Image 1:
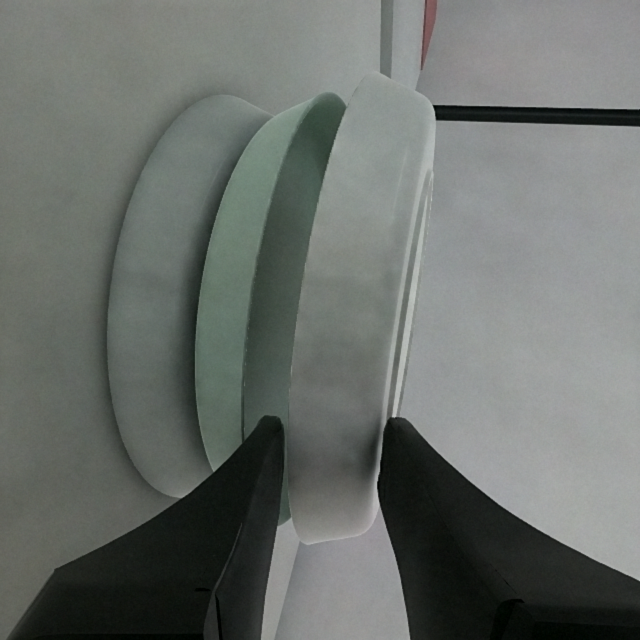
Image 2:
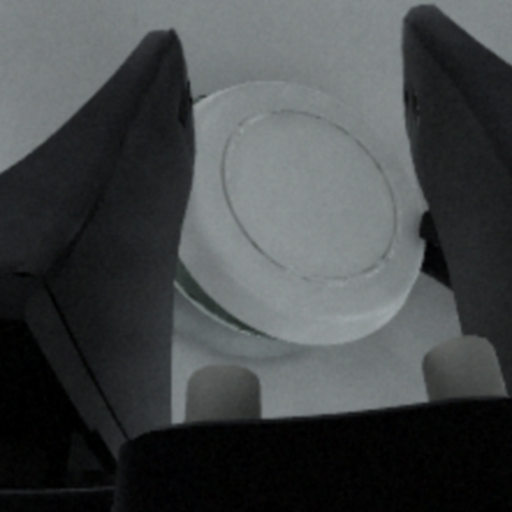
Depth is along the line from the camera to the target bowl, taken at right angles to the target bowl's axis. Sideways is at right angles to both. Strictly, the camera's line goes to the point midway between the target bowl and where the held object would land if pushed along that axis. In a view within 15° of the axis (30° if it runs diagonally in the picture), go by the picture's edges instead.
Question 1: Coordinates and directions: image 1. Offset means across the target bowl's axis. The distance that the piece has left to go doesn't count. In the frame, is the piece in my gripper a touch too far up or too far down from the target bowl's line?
up
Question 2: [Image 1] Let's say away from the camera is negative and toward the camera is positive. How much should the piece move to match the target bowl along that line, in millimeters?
-9.3 mm
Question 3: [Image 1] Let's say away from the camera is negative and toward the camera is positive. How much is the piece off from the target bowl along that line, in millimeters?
+9.3 mm
